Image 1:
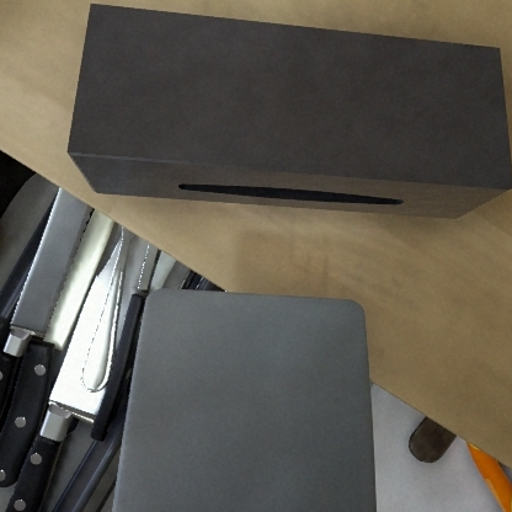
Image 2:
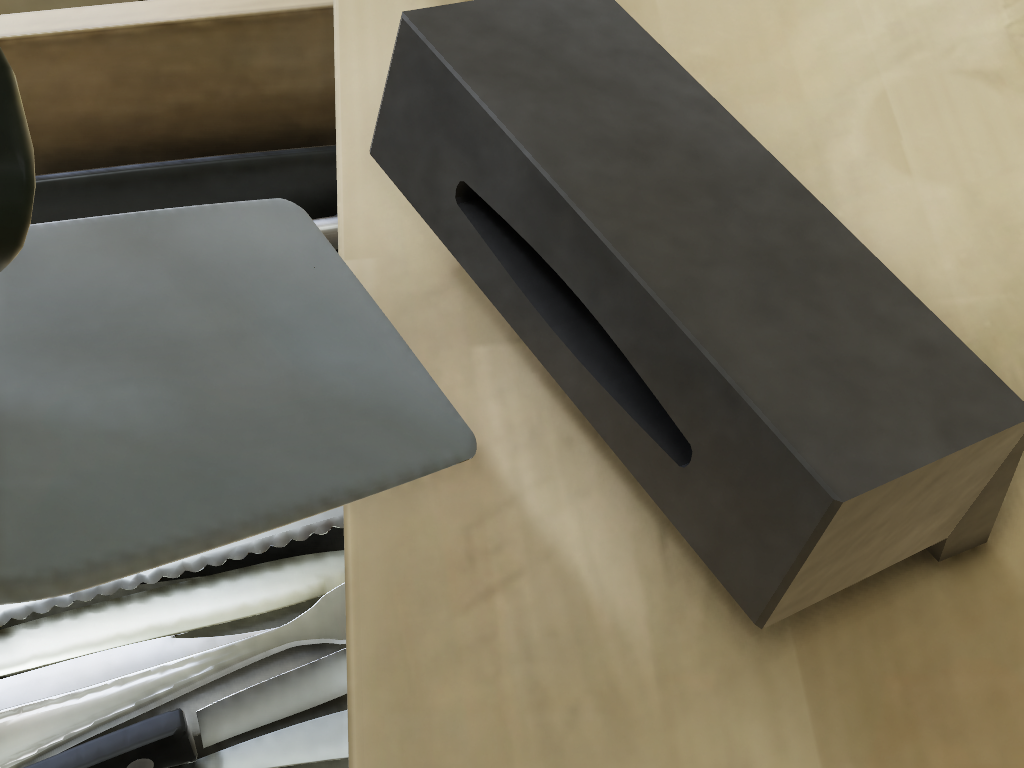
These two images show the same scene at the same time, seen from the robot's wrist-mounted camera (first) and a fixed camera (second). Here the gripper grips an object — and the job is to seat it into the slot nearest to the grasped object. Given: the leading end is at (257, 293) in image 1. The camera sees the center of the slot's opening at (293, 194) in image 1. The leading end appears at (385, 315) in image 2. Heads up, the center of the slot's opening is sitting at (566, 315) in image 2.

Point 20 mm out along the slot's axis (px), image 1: (291, 268)
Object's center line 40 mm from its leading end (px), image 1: (250, 472)
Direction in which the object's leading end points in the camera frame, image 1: [0.03, -0.94, 0.34]
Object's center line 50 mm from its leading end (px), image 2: (44, 393)
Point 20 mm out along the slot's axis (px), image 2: (455, 349)
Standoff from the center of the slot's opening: 27 mm
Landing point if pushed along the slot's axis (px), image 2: (535, 272)
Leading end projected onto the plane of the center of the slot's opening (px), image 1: (262, 191)
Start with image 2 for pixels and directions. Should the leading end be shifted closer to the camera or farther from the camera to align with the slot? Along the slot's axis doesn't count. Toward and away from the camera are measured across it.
Closer
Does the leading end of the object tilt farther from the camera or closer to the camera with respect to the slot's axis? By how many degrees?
Farther, 3°
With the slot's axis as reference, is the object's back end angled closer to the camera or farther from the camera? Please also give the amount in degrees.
Closer, 3°
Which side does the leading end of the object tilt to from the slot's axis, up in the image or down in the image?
Down
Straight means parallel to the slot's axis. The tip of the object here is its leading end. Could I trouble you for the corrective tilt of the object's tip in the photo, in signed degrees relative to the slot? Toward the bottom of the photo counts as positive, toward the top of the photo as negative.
-2°
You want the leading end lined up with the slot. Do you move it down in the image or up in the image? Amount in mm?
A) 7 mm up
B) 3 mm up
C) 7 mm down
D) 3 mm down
C
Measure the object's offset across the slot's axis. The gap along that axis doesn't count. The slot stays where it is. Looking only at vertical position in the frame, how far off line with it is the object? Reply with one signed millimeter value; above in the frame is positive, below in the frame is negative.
+7 mm
